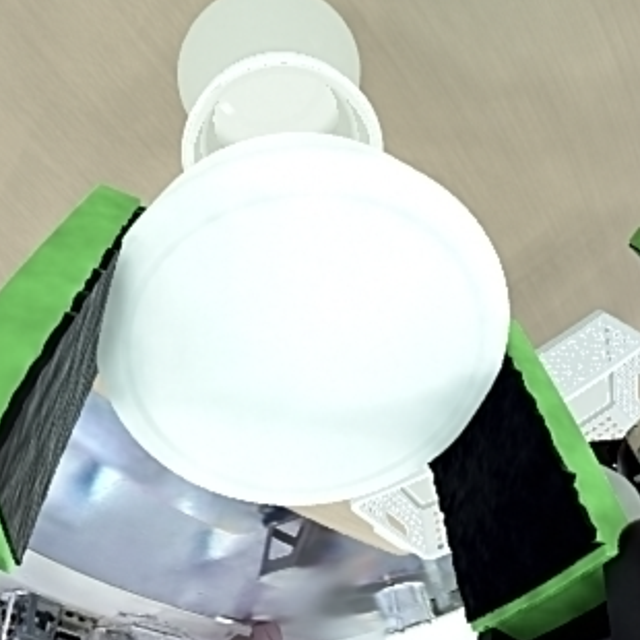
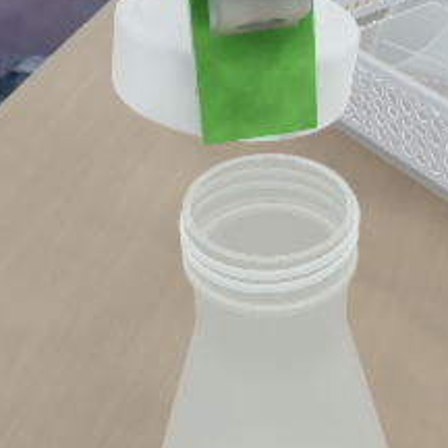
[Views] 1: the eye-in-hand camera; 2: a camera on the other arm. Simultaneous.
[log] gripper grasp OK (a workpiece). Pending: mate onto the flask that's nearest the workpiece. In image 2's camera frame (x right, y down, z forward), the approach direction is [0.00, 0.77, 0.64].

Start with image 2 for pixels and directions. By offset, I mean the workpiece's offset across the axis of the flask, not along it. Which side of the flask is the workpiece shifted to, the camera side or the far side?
The camera side, 5.7 mm.

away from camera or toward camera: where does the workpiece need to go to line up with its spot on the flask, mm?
away from camera, 5.7 mm
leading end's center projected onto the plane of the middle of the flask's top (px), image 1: (284, 204)
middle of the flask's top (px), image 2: (269, 203)

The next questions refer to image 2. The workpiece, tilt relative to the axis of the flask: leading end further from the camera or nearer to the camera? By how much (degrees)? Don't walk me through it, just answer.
nearer, 5.5 degrees
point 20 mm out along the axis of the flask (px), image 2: (268, 140)
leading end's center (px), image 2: (230, 85)
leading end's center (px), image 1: (298, 306)
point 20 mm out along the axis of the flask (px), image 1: (287, 197)

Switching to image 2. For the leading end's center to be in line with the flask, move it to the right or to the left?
right

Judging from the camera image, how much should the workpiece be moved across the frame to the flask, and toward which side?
8.7 mm toward the right
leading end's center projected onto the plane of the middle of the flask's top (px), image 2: (236, 218)
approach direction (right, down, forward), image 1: [-0.11, -0.41, 0.91]
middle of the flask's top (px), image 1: (282, 162)
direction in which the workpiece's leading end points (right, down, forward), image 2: [-0.13, 0.82, 0.55]
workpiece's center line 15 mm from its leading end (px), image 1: (307, 359)
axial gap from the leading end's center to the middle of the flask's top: 39.5 mm

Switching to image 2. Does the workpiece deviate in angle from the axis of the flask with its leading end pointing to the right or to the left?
left

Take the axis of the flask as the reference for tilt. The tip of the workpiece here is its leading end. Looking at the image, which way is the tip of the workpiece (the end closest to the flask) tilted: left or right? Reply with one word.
left
